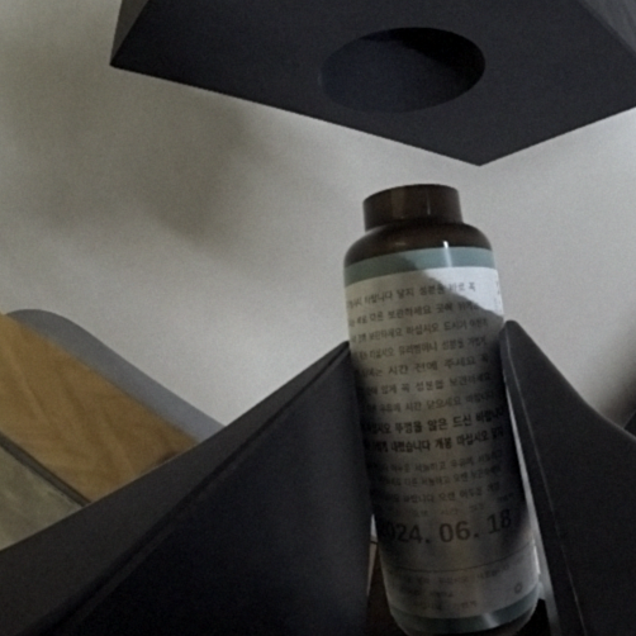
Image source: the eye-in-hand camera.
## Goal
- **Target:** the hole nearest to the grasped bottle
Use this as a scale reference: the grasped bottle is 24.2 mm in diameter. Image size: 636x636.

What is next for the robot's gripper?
It's lined up and straight, so slide it straight in.
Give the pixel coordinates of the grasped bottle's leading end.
(410, 200)
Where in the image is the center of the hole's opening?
(402, 75)
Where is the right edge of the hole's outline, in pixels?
(485, 67)
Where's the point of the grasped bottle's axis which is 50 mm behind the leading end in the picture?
(451, 510)
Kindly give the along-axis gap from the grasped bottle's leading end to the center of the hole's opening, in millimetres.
22.3 mm
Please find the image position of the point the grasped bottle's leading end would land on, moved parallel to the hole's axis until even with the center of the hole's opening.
(397, 81)
